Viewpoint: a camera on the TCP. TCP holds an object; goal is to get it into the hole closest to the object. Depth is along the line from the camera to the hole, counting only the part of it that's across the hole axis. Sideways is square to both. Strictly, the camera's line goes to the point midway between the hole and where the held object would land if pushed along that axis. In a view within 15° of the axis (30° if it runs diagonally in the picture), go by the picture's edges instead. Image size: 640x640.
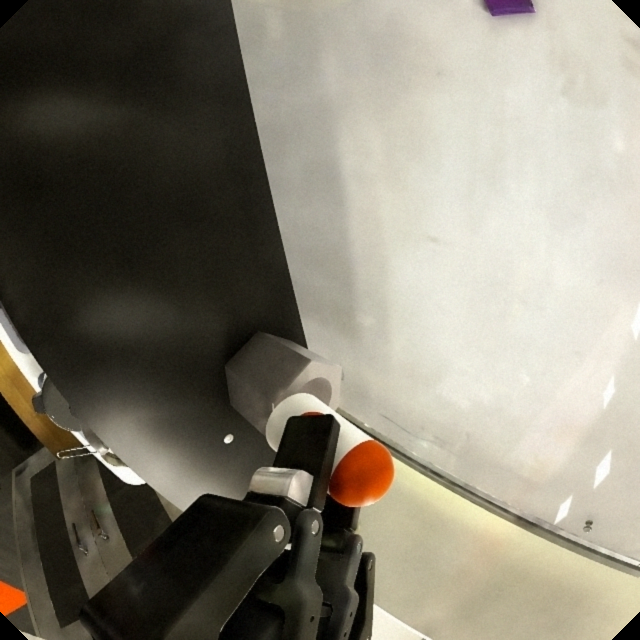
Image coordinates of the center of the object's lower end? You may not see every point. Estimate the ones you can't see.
(294, 423)
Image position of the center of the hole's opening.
(310, 405)
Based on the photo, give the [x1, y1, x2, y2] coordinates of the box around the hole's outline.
[286, 377, 331, 432]
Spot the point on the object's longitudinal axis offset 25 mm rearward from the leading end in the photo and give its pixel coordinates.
(326, 448)
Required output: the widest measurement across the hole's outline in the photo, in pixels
62 px
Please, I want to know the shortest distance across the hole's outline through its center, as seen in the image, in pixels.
34 px
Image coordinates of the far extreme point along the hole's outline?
(323, 415)
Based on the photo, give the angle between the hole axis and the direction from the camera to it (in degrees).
57 deg
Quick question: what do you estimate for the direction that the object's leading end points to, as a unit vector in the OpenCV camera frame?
[-0.61, -0.20, 0.77]
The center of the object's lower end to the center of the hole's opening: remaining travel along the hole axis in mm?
7.8 mm
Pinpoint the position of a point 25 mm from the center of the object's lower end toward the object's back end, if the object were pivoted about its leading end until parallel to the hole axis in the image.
(331, 449)
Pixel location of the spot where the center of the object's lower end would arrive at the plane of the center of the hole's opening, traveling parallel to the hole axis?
(284, 415)
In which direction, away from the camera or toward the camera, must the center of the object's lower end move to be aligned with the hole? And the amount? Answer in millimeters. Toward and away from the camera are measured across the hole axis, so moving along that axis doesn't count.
Away, 14.2 mm
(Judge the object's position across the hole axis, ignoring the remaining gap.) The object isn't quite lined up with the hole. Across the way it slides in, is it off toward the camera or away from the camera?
toward
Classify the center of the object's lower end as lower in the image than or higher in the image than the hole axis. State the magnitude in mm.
Lower, 12.5 mm
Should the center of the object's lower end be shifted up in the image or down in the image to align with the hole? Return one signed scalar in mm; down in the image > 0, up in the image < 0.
-12.5
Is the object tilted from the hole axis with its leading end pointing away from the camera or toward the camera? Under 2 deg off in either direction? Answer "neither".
Away
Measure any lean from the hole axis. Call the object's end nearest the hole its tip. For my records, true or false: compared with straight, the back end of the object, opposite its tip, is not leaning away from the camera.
True
